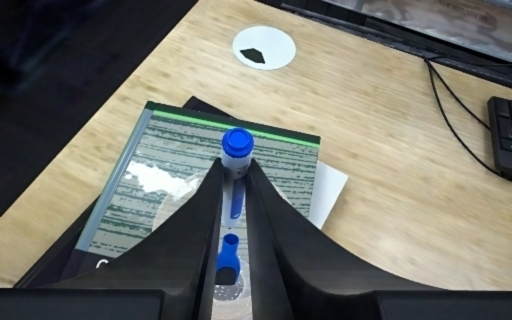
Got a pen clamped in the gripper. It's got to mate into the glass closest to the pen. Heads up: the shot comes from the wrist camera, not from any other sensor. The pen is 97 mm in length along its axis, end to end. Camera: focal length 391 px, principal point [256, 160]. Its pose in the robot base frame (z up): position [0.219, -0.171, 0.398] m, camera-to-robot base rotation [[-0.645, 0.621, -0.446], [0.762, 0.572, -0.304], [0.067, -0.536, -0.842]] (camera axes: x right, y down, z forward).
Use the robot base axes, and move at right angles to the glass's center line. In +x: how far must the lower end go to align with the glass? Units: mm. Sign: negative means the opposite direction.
0.6
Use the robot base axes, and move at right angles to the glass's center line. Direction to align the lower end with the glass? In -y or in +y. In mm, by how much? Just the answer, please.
1.8 mm -y
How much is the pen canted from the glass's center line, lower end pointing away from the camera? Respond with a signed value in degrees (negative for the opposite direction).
6
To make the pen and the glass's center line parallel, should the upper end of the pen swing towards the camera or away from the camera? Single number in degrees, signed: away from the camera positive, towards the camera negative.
6
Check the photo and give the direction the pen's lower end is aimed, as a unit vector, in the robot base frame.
[-0.07, -0.09, -0.99]
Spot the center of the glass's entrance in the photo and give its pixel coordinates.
[226, 229]
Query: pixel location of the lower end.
[229, 227]
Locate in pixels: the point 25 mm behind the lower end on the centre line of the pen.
[231, 212]
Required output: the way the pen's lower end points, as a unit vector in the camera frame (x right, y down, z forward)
[-0.09, 0.44, 0.89]
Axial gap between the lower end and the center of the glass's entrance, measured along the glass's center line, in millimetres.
4.6 mm
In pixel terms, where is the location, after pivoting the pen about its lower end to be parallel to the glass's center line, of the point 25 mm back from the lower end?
[230, 206]
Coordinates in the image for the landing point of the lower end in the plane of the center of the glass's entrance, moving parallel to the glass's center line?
[229, 230]
